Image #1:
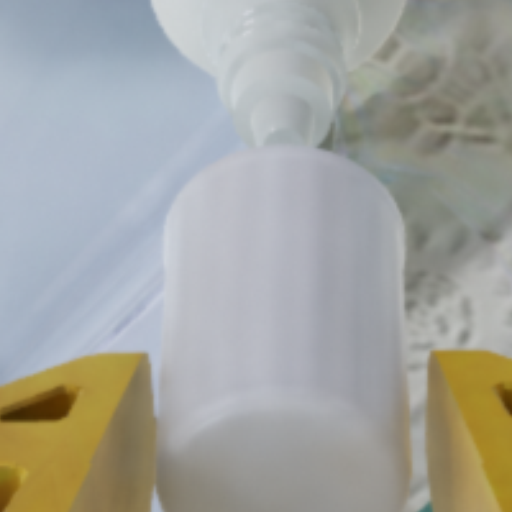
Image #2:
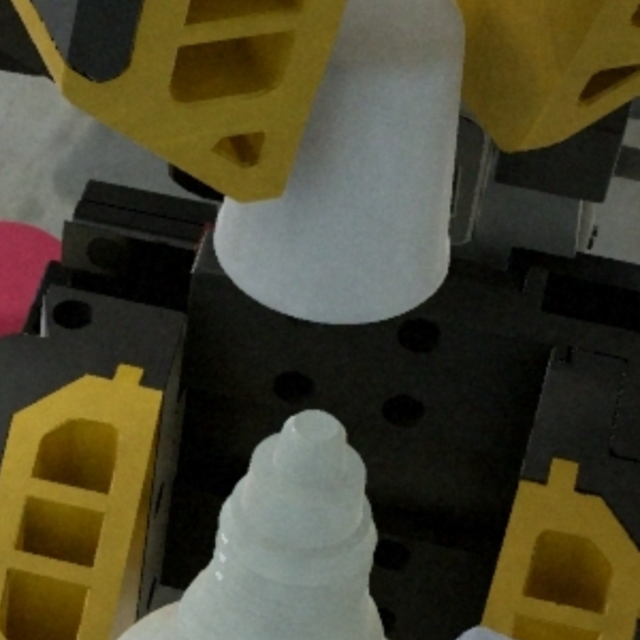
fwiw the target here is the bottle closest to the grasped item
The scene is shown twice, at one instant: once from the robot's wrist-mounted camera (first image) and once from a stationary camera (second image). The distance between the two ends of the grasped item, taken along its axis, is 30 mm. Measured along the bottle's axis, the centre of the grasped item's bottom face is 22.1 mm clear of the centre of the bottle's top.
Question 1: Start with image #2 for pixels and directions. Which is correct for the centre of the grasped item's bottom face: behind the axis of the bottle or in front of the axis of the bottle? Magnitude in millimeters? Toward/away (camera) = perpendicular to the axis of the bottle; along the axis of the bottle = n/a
3 mm behind

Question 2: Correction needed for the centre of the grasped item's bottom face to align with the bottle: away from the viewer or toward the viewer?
toward

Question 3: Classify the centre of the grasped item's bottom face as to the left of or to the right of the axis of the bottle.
left
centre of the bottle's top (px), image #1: (283, 145)
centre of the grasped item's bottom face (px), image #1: (284, 242)
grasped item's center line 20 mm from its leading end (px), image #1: (283, 392)
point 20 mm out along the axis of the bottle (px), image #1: (284, 251)
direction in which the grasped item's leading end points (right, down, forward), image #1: [-0.01, -0.43, 0.90]
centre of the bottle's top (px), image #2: (315, 424)
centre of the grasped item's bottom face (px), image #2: (330, 251)
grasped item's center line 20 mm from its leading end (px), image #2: (352, 96)
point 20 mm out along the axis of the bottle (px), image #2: (337, 283)
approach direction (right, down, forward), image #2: [-0.03, 0.74, 0.67]
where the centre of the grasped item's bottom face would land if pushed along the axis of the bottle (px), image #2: (306, 407)
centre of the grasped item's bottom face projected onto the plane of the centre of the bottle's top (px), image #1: (283, 125)

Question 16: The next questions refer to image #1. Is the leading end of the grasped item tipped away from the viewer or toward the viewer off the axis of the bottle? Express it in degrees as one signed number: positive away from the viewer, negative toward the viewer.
0

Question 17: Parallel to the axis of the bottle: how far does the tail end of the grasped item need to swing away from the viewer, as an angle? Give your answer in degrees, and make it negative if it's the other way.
0
